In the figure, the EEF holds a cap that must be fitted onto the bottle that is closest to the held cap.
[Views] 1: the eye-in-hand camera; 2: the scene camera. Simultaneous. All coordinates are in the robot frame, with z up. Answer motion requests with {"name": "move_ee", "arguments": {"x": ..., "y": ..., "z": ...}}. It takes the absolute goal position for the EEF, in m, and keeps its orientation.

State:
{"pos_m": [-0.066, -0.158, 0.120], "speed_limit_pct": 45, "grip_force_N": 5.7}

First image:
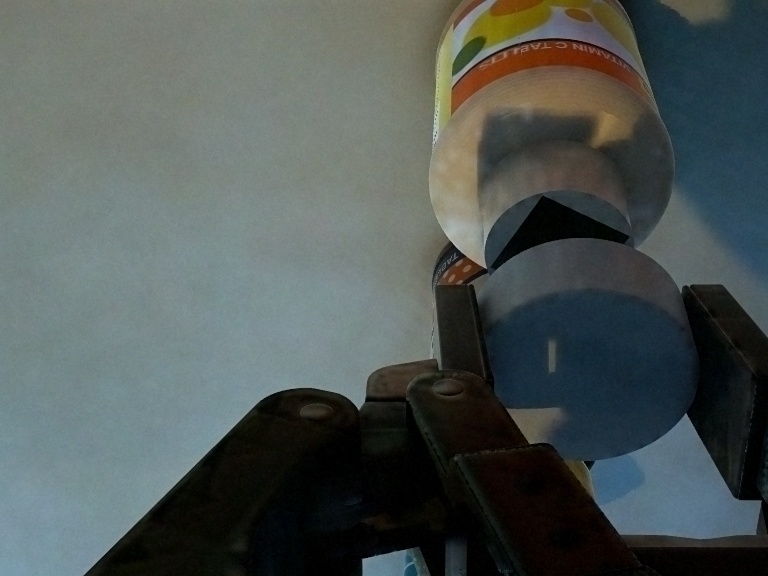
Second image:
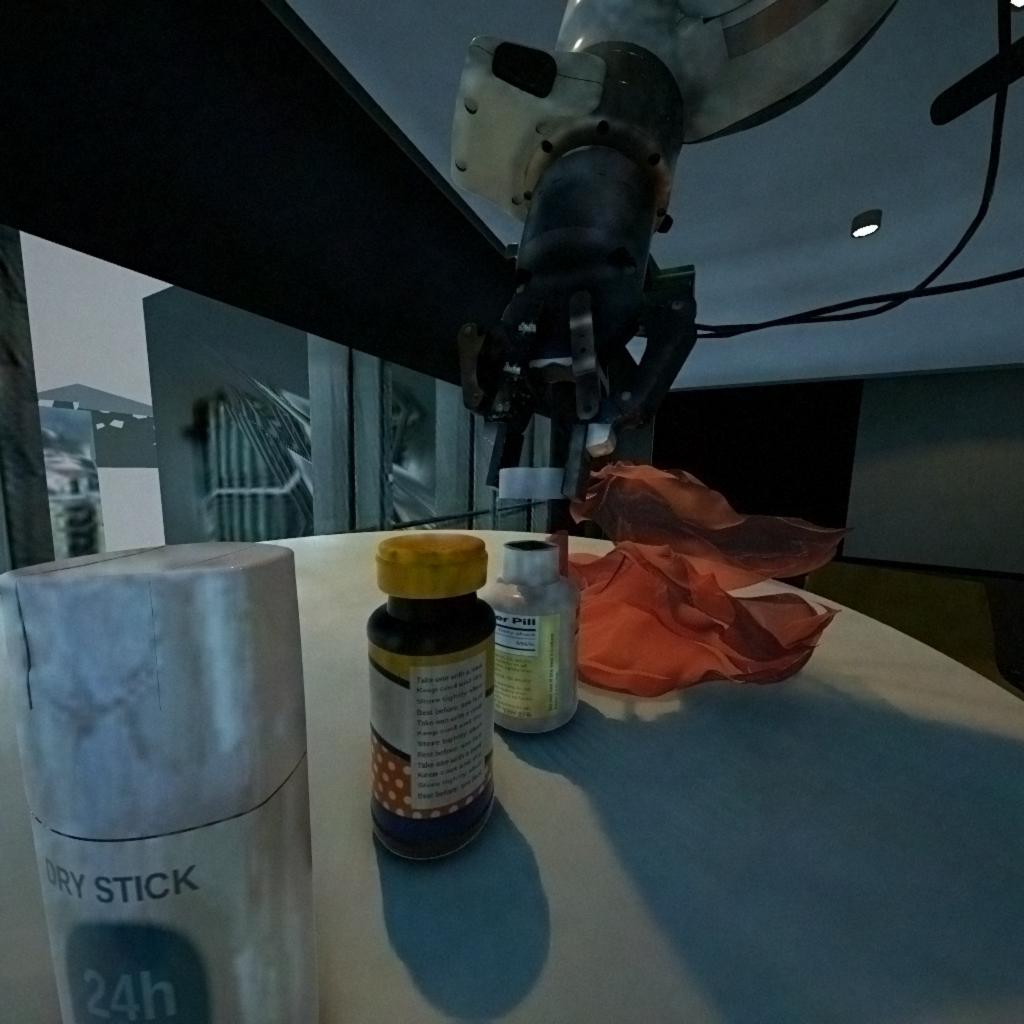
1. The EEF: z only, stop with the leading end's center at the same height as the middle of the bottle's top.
{"name": "move_ee", "arguments": {"x": -0.066, "y": -0.158, "z": 0.094}}
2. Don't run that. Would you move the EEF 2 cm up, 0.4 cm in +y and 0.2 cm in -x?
{"name": "move_ee", "arguments": {"x": -0.068, "y": -0.154, "z": 0.140}}
